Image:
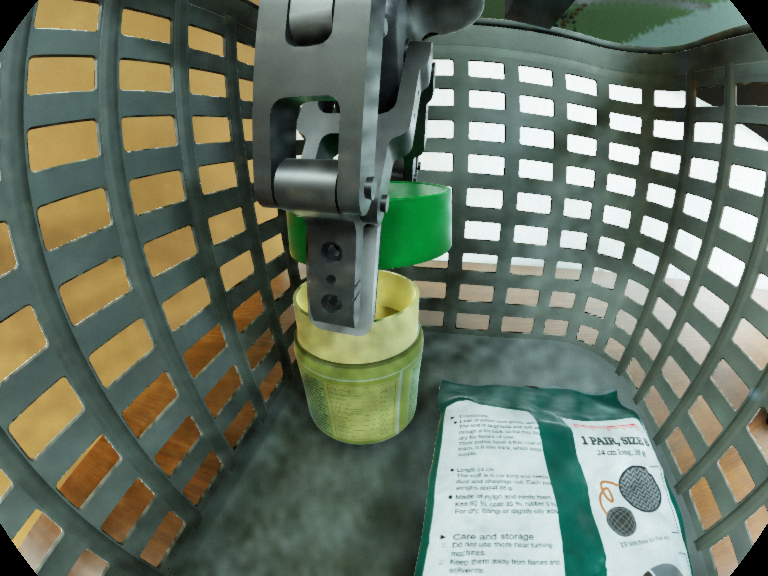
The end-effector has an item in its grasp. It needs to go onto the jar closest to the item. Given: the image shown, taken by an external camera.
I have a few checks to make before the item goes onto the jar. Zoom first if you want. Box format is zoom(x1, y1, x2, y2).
zoom(220, 150, 530, 460)
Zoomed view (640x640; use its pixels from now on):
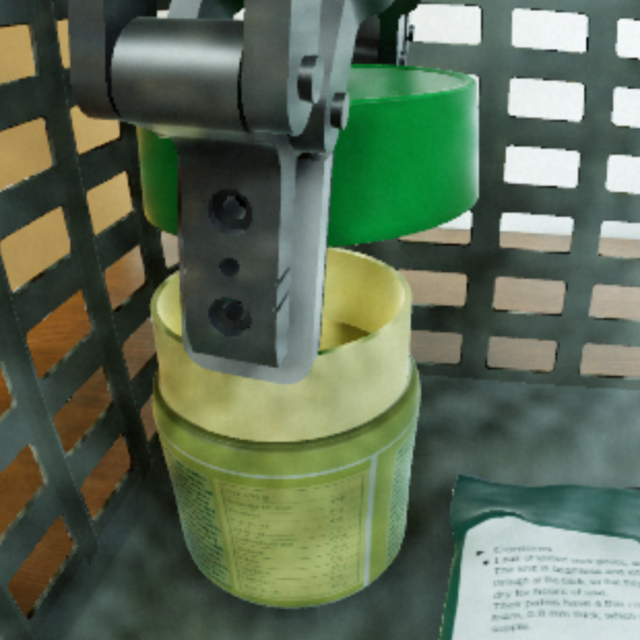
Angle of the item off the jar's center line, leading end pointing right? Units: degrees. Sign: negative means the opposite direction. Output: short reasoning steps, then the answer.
Leading end at (310, 188)
10 mm back along its center line: (308, 141)
If it were straight, that would be at (309, 141)
The difference has a component of 1.4 px left
At about 4.97 px/mm, that's 1.4 / 4.97 = 0.3 mm
Its top leans asin(0.3 / 10) = 2° that way, so its leading end points right
Answer: +2
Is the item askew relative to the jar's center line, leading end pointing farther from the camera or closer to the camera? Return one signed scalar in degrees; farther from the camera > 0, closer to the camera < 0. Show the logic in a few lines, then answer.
Leading end at (310, 188)
10 mm back along its center line: (308, 141)
If it were straight, that would be at (309, 141)
The difference has a component of 0.0 px farther from the camera
At about 1.02 px/mm, that's 0.0 / 1.02 = 0.0 mm
Its top leans asin(0.0 / 10) = 0° that way
Answer: 0
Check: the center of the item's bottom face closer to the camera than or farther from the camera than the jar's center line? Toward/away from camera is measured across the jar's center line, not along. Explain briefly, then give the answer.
Leading end at (310, 188), jar at (280, 291)
Gap along the axis ≈ 27.4 mm
Pushed straight on, it lands at (313, 307)
Its miss has a component of 17.5 px closer to the camera
Scale that way ≈ 1.91 px/mm
Offset = 17.5 / 1.91 = 9.2 mm
Answer: closer
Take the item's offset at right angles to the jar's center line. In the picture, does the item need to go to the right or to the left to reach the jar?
It needs to go to the left.
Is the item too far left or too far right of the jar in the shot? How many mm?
Right, 7.5 mm
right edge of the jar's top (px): (411, 286)
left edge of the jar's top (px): (151, 296)
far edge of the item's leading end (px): (306, 152)
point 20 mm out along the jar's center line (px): (276, 210)
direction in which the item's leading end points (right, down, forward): [0.04, 0.91, 0.42]
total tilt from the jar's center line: 2°
